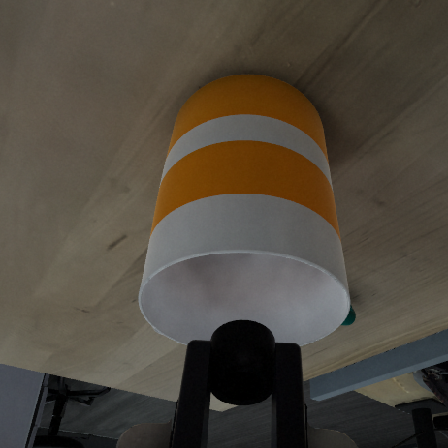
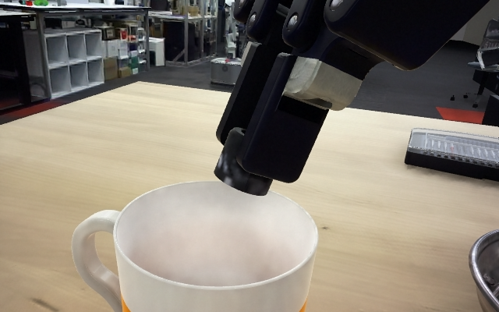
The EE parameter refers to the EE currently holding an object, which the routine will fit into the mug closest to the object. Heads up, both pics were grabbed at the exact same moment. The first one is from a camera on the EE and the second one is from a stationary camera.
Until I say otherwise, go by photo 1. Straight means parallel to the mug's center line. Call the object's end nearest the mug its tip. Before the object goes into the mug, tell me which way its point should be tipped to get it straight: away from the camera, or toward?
Toward
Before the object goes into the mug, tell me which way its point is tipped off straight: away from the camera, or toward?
Away
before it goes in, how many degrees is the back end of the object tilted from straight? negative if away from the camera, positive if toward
+20°
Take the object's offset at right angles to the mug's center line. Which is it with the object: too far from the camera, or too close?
Too close to the camera, 7.6 mm.
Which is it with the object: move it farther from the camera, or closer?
Move it farther from the camera, 7.6 mm.
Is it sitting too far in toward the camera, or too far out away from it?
Too far in toward the camera
